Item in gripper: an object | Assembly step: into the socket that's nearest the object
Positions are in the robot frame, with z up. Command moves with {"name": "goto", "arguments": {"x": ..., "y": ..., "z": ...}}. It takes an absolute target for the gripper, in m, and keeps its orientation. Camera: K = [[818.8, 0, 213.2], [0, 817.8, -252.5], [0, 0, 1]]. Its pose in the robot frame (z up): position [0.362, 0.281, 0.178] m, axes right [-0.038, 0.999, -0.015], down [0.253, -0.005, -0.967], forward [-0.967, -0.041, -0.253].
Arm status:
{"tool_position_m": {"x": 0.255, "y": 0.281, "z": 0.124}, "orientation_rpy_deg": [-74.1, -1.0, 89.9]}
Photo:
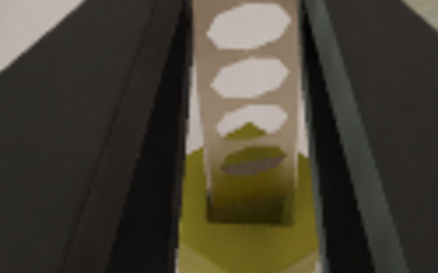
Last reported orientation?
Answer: [-74.1, -1.0, 89.9]
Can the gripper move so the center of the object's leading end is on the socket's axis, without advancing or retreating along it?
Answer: {"name": "goto", "arguments": {"x": 0.257, "y": 0.281, "z": 0.123}}
